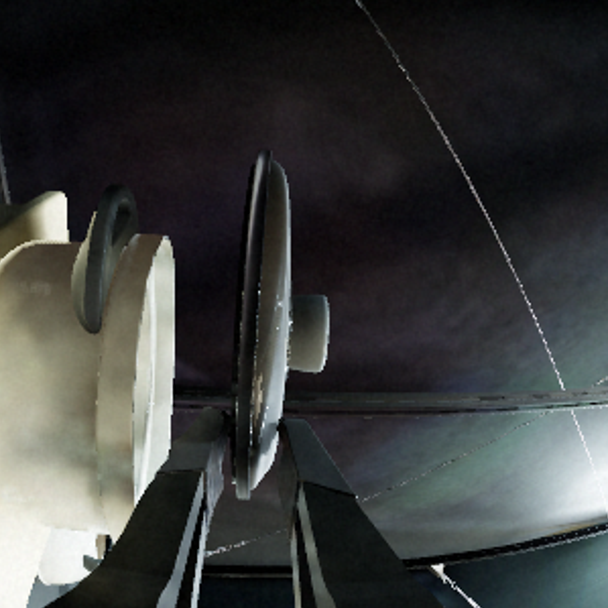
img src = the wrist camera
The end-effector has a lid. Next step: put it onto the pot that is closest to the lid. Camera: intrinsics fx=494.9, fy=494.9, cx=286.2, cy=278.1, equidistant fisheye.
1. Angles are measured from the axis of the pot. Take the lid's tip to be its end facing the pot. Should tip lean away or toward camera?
toward
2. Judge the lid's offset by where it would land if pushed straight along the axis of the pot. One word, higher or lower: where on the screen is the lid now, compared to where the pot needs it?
higher
